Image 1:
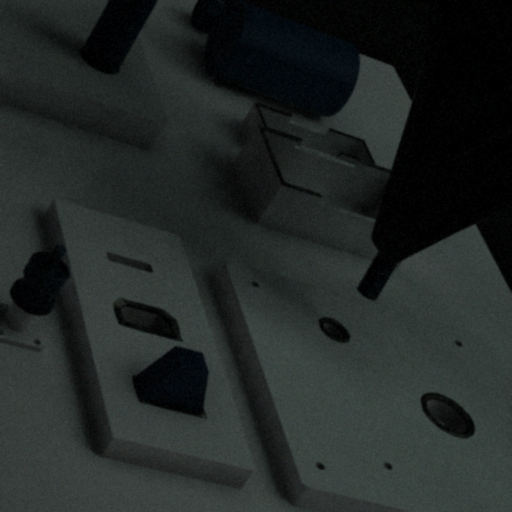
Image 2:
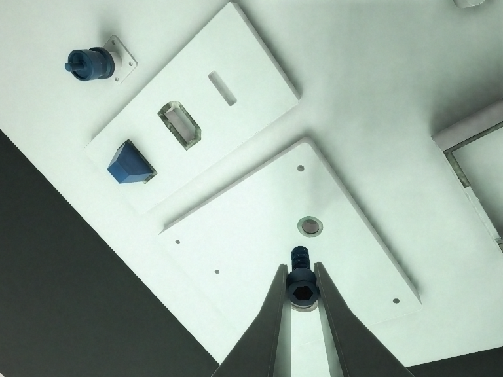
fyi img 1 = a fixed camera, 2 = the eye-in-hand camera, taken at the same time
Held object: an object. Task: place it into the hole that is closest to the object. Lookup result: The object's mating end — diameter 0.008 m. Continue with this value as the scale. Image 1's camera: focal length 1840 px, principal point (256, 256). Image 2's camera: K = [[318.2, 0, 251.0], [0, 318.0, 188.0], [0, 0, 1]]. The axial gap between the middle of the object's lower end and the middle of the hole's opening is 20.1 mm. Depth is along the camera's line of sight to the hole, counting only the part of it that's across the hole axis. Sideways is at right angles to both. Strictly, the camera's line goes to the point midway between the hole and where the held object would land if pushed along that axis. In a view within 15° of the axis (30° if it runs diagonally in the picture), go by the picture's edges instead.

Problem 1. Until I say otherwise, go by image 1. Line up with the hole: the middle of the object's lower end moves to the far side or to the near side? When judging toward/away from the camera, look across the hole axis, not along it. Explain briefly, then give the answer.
Image 1: leading end at (366, 294), hole at (334, 329)
Image 2: leading end at (300, 252), hole at (310, 226)
Let g be the gap along the axis, d the offset away from image 1's camera, and s the offset to the right in image 1
s ≈ 2.1 mm
In image 1 it looks 16.4 mm out along the axis: 0.88 g + 0.47 d = 16.4
In image 2 it looks -2.6 mm across the axis (right is positive): 0.99 d + 0.11 s = -2.6
Solving: g = 20.2 mm, d = -2.9 mm
=> Far side
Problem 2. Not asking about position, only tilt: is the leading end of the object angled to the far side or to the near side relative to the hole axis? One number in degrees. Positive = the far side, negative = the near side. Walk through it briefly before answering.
Leading end at (366, 294)
10 mm back along its center line: (380, 270)
If it were straight, that would be at (381, 272)
The difference has a component of 2.1 px to the far side
At about 1.28 px/mm, that's 2.1 / 1.28 = 1.6 mm
Its rear end leans asin(1.6 / 10) = 9° that way, so its leading end points to the near side
=> -9
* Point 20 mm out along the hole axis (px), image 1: (363, 287)
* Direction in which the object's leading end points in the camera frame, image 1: [-0.47, 0.83, 0.31]
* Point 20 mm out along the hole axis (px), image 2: (306, 249)
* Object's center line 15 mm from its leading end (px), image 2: (301, 272)
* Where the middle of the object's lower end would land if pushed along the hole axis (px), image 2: (304, 229)
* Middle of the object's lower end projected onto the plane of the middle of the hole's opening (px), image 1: (337, 336)
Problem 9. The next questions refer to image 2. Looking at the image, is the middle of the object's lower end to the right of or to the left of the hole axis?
Left
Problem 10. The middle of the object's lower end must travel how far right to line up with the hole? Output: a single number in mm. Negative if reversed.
2.5
